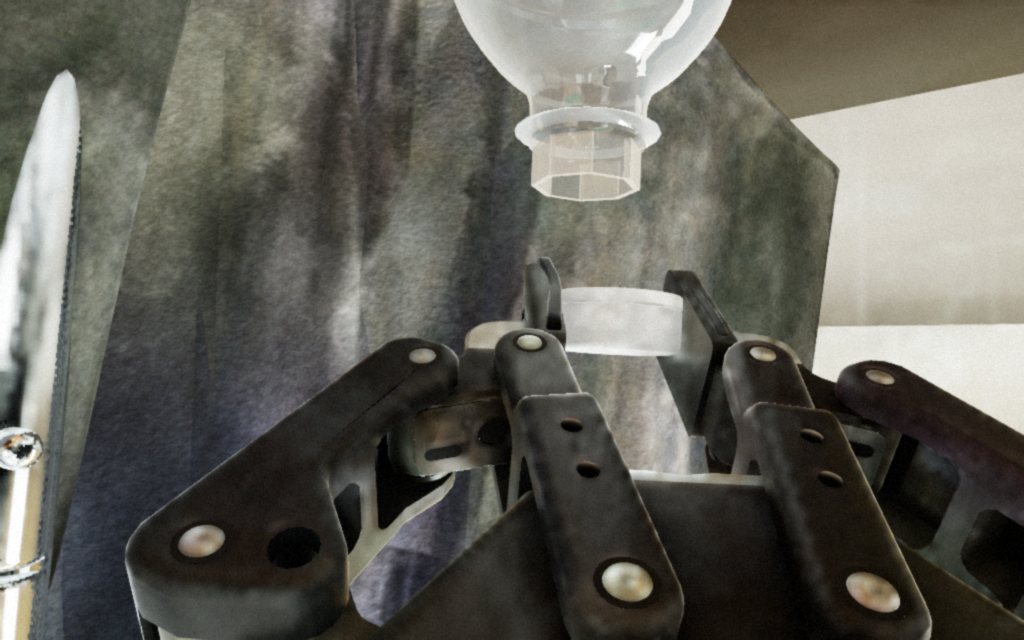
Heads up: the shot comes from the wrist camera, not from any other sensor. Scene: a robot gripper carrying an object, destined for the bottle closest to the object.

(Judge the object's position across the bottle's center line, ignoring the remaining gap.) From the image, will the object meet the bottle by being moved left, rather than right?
Yes
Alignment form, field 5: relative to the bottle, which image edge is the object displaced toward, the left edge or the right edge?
Right edge
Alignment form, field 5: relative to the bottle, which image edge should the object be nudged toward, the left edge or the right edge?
Left edge
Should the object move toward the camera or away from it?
toward
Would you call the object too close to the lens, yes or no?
No
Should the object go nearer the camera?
Yes
